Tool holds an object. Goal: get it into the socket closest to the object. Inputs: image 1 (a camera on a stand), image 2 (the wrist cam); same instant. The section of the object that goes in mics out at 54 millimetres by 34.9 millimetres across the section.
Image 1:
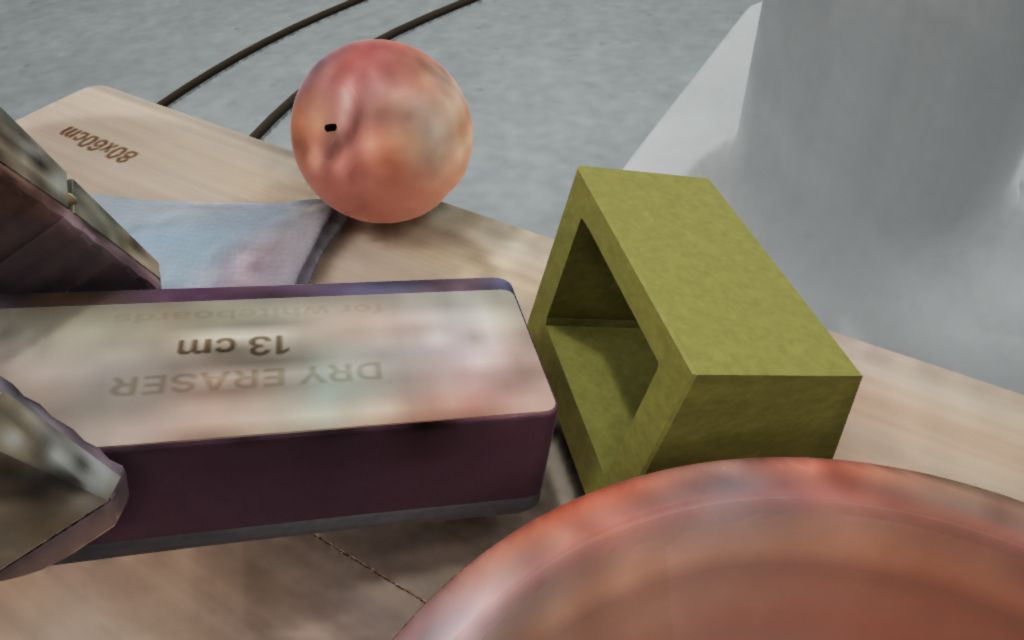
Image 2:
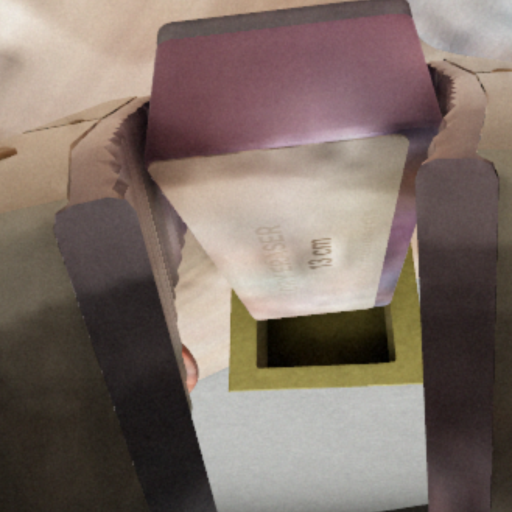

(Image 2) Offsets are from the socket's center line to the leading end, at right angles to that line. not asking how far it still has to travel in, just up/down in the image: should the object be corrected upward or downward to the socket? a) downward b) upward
a
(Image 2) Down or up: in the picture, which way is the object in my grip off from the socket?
up
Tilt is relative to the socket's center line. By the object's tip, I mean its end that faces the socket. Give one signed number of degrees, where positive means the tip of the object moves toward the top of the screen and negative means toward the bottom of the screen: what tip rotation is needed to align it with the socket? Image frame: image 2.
6
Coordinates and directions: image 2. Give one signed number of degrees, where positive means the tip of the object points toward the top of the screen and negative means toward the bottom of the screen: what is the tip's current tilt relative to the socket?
-6
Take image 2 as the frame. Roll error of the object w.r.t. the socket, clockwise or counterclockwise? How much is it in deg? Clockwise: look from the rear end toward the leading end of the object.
counterclockwise, 3 deg
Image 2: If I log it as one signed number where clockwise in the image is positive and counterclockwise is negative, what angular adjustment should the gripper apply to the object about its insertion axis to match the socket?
3°
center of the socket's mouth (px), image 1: [593, 340]
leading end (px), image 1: [525, 387]
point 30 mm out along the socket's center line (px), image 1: [479, 337]
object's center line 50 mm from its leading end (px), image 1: [327, 401]
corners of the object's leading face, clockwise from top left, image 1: [510, 276], [562, 409], [541, 509], [497, 371]
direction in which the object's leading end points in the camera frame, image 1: [0.97, -0.05, 0.25]
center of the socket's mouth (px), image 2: [323, 316]
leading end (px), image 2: [317, 270]
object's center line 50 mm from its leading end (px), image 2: [310, 224]
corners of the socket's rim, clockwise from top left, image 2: [256, 273], [386, 266], [396, 362], [256, 368]
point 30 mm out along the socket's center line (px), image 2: [320, 307]
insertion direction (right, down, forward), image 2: [0.08, 0.44, 0.89]
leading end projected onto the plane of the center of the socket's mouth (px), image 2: [319, 276]
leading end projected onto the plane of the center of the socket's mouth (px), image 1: [576, 387]
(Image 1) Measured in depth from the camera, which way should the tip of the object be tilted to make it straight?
Away from the camera
